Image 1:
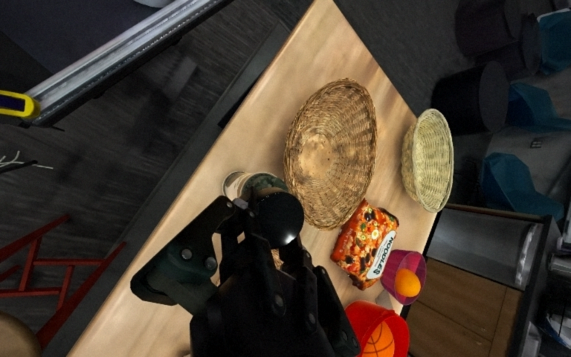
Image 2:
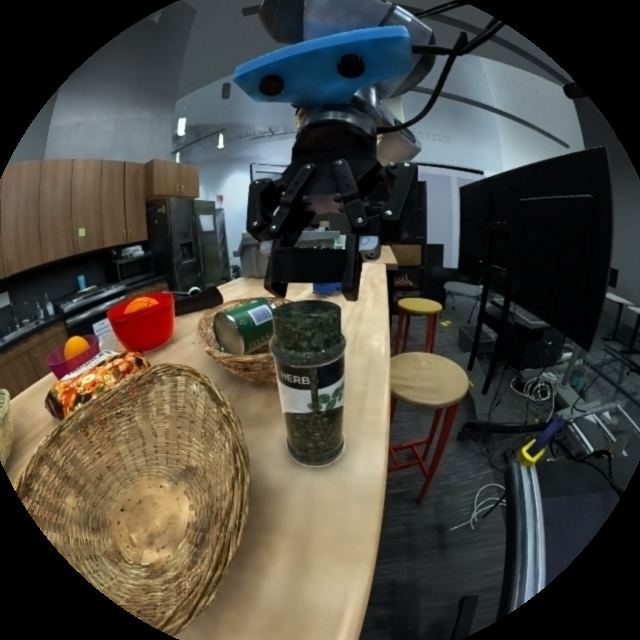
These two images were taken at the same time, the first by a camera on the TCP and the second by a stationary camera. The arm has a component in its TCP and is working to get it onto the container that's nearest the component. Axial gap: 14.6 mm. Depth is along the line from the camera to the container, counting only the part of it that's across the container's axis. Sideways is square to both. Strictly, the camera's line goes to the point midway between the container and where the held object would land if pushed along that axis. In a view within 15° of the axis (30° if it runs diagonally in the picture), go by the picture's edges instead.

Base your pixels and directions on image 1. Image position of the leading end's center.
(270, 213)
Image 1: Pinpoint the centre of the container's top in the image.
(270, 197)
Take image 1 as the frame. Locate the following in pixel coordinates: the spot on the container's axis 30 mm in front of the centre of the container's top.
(285, 201)
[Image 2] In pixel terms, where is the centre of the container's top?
(306, 309)
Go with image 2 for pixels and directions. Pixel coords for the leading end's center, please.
(309, 280)
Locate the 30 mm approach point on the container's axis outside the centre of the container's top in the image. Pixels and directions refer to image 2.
(303, 259)
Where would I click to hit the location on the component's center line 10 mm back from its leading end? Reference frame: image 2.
(310, 264)
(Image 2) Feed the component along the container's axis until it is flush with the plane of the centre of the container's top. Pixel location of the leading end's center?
(311, 302)
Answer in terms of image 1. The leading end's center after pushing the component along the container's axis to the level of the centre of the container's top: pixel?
(264, 210)
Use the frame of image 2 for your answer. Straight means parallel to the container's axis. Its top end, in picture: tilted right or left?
right
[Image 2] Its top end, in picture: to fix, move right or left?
left
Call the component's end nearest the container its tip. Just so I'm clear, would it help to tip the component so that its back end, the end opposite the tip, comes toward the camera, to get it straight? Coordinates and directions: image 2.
Yes
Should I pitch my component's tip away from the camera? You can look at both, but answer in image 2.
Yes.
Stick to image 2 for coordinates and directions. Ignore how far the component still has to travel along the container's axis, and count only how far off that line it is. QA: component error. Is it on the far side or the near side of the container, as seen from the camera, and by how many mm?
Far side, 14 mm
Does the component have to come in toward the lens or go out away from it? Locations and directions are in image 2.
in
